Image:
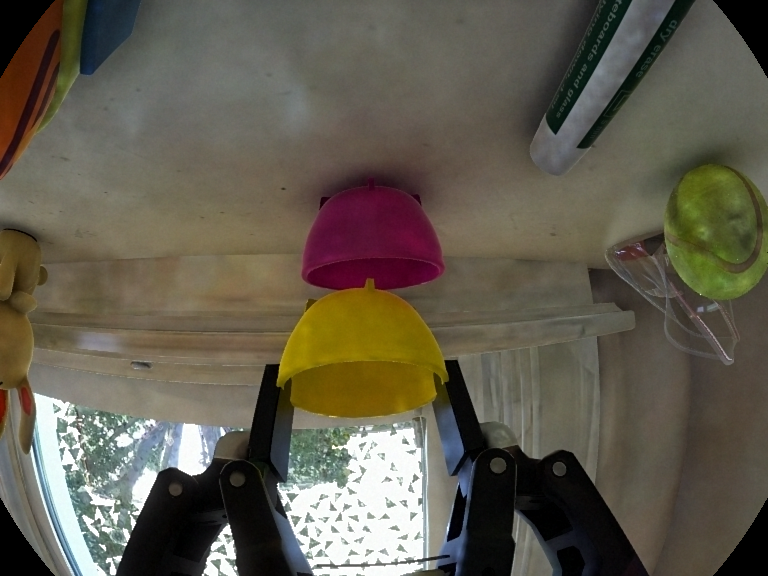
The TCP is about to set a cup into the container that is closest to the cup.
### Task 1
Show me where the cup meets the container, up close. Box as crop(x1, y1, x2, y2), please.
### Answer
crop(160, 190, 450, 480)
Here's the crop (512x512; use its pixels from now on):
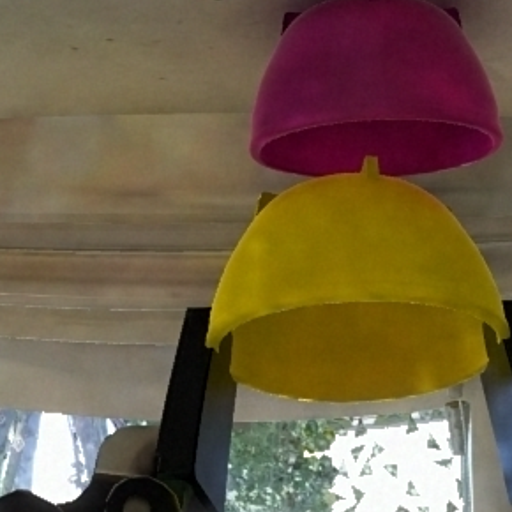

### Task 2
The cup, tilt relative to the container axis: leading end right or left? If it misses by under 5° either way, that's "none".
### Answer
none

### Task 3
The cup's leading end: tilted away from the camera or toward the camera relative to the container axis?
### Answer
Away
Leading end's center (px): (352, 219)
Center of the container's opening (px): (376, 154)
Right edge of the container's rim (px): (491, 150)
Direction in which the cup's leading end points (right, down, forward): [-0.08, -0.76, 0.64]
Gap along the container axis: 14.9 mm
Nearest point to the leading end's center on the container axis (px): (379, 218)
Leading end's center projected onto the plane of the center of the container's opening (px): (350, 155)
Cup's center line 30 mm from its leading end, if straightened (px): (359, 351)
